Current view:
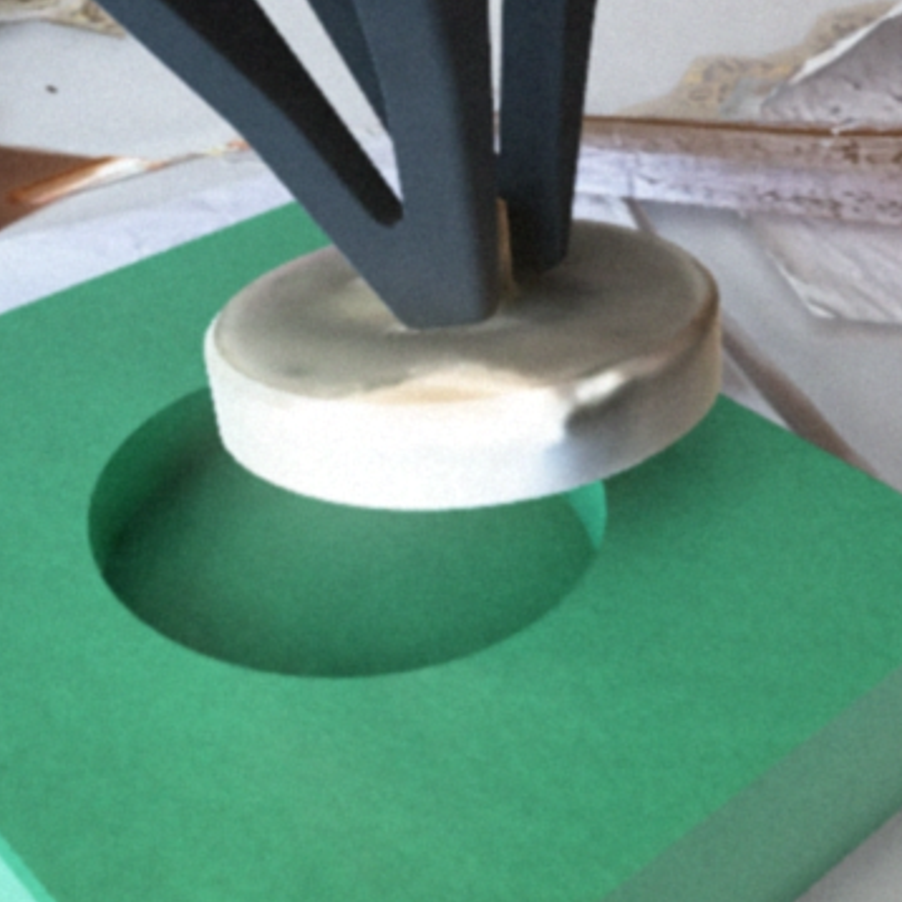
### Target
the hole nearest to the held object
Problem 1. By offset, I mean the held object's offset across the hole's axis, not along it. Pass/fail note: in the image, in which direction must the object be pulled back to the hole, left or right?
Left
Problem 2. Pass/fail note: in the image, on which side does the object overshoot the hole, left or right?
Right
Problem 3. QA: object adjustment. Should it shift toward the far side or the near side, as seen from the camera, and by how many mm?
Near side, 9.8 mm
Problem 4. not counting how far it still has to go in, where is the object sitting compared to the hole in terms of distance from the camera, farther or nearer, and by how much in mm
farther, 9.8 mm
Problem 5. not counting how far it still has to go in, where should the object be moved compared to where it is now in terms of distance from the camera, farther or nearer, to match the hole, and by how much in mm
nearer, 9.8 mm
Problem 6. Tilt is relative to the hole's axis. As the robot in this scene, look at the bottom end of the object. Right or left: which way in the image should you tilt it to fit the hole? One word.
left
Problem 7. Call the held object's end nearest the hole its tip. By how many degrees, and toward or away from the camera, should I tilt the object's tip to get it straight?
10 degrees, away from the camera.
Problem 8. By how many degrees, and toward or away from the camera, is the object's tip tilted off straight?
10 degrees, toward the camera.
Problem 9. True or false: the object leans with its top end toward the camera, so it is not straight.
False
